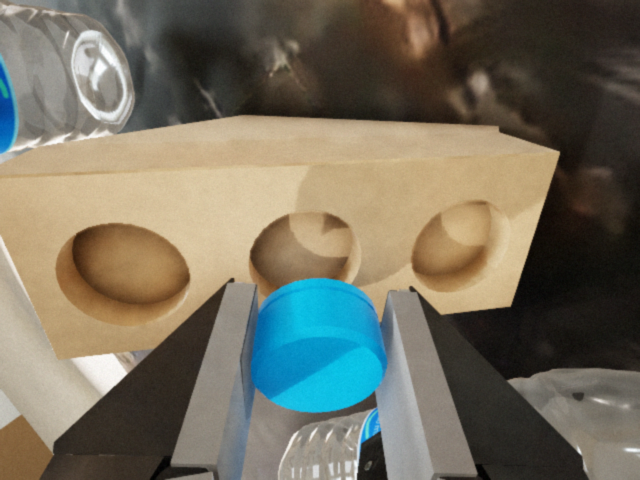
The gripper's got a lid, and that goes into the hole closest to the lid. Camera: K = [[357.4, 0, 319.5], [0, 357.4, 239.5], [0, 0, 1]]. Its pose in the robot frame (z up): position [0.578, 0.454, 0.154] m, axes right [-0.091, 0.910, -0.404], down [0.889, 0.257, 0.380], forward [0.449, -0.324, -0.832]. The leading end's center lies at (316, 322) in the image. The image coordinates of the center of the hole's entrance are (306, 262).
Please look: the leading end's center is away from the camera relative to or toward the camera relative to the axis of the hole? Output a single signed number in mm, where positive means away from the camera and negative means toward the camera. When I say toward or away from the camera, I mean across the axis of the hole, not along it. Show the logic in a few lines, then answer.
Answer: Leading end at (316, 322), hole at (306, 262)
Gap along the axis ≈ 14.0 mm
Pushed straight in, it lands at (308, 289)
Its miss has a component of 26.6 px away from the camera
Scale that way ≈ 3.0 px/mm
Offset = 26.6 / 3.0 = 8.9 mm
=> 8.9
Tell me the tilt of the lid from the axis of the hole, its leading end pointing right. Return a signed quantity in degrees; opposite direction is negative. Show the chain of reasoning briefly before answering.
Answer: Leading end at (316, 322)
10 mm back along its center line: (318, 356)
If it were straight, that would be at (324, 352)
The difference has a component of 6.9 px left
At about 4.47 px/mm, that's 6.9 / 4.47 = 1.5 mm
Its tail end leans asin(1.5 / 10) = 9° that way, so its leading end points right
=> 9
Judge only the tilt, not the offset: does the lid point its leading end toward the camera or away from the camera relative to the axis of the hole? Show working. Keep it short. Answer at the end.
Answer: If it were straight, the lid would be seen about 42° from end-on
It's seen about 48° from end-on
Its tail end leans 48 - 42 = 6° away from the camera, so its leading end points toward the camera
=> toward
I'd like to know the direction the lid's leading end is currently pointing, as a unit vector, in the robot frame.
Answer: [-0.14, -0.46, -0.88]
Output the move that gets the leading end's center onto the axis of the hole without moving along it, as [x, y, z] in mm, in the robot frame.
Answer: [-8.9, -1.0, 0.7]
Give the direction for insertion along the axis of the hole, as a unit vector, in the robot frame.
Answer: [0.00, -0.56, -0.83]
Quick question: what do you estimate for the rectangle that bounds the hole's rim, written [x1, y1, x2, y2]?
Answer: [248, 210, 361, 308]
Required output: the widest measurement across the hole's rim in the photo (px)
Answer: 114 px
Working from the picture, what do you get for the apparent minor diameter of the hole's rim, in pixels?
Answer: 96 px
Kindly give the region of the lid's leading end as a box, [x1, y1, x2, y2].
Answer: [256, 277, 377, 360]
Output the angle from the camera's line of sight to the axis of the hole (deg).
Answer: 32 deg
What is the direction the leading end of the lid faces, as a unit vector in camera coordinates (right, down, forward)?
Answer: [-0.05, -0.58, 0.82]
